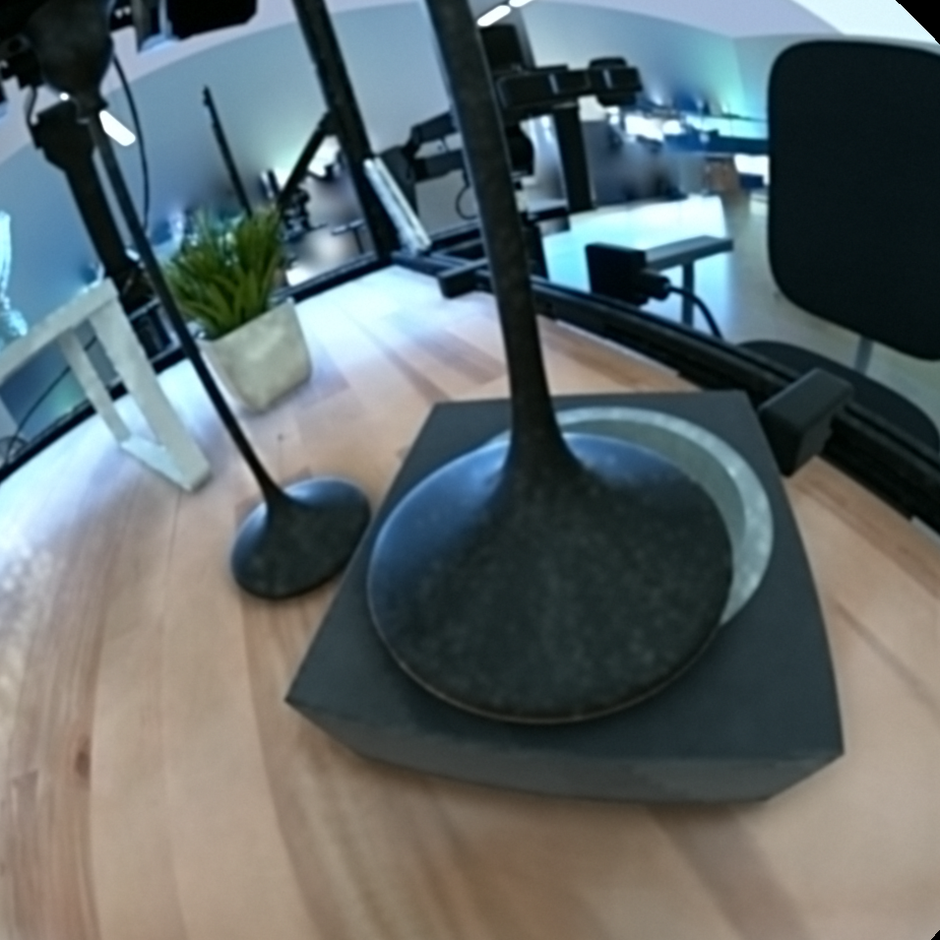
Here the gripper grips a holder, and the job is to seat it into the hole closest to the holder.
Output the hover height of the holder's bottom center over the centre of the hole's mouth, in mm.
10.6
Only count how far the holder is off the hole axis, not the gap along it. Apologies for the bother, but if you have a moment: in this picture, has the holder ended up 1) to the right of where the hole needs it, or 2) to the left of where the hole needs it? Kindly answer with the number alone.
2
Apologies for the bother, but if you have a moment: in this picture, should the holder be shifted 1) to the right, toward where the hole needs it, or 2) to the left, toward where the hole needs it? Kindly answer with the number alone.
1
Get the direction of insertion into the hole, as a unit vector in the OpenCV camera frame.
[0.24, 0.74, 0.63]
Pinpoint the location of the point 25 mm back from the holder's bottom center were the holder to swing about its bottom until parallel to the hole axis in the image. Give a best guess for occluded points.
(533, 448)
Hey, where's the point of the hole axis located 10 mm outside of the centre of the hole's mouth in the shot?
(599, 470)
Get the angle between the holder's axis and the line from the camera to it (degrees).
43
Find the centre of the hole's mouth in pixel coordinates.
(600, 501)
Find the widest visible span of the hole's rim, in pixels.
289
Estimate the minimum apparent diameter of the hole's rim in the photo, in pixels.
212
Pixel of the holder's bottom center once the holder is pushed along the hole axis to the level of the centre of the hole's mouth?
(553, 585)
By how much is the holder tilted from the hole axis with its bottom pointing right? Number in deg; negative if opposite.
-1
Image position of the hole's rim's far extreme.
(588, 419)
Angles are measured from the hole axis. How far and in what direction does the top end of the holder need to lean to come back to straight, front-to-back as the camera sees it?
3° toward the camera
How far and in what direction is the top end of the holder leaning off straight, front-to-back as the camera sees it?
3° away from the camera
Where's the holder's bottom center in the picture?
(549, 553)
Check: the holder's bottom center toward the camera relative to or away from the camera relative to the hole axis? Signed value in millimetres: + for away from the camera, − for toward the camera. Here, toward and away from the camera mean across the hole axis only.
-23.8
